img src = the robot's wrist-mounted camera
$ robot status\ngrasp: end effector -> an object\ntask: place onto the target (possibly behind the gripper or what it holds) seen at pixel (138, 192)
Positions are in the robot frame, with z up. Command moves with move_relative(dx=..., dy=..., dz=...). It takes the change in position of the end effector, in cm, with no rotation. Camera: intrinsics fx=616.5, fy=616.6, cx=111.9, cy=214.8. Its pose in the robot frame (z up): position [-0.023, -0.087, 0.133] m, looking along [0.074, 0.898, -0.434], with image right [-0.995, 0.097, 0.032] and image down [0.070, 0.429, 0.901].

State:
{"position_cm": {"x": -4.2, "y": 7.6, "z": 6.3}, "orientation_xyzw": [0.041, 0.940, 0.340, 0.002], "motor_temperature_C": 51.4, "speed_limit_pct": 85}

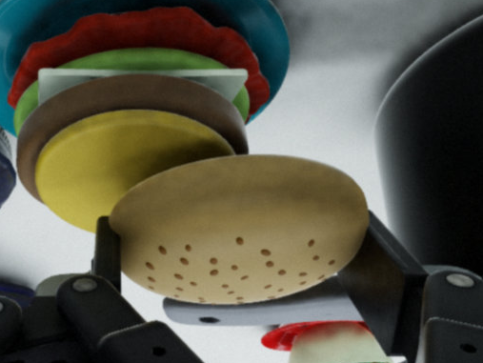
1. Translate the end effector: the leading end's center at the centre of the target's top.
move_relative(dx=2.5, dy=0.7, dz=-1.3)

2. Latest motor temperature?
51.4 C
